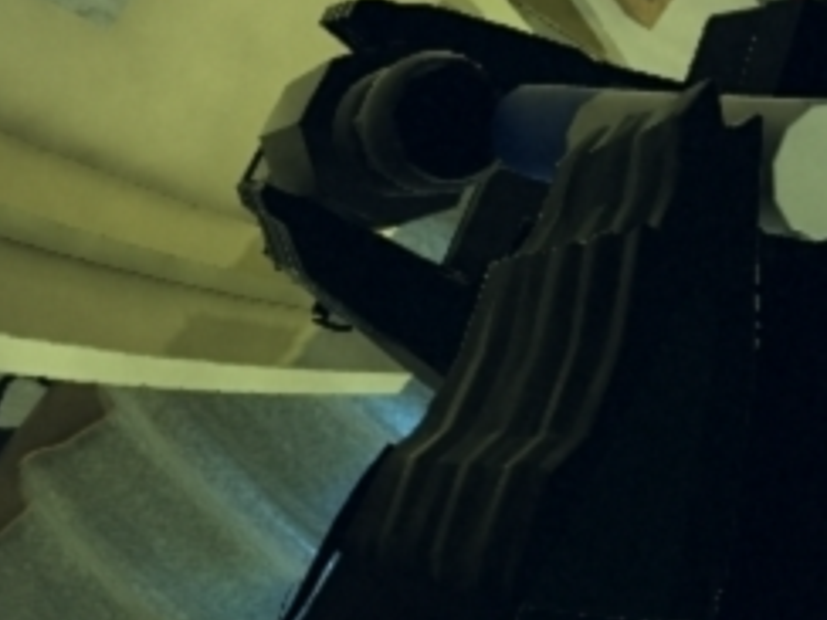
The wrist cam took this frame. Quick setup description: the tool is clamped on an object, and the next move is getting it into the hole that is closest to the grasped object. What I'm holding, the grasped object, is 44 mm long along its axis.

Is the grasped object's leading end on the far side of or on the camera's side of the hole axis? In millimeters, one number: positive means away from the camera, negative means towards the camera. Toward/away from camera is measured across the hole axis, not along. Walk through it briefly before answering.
Leading end at (529, 129), hole at (449, 119)
Gap along the axis ≈ 2.4 mm
Pushed straight in, it lands at (520, 131)
Its miss has a component of 65.2 px away from the camera
Scale that way ≈ 9.79 px/mm
Offset = 65.2 / 9.79 = 6.7 mm
Answer: +6.7

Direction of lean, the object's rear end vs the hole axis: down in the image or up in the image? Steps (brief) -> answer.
Leading end at (529, 129)
30 mm back along its center line: (704, 156)
If it were straight, that would be at (688, 90)
The difference has a component of 67.6 px down in the image
At about 13.72 px/mm, that's 67.6 / 13.72 = 4.9 mm
Its rear end leans asin(4.9 / 30) = 9° that way, so its leading end points up in the image
Answer: Down

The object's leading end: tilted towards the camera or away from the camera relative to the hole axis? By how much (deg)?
0°

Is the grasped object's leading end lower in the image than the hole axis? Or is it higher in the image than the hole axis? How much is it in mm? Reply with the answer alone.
2.8 mm lower
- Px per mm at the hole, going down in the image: 10.4
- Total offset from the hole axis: 7.2 mm
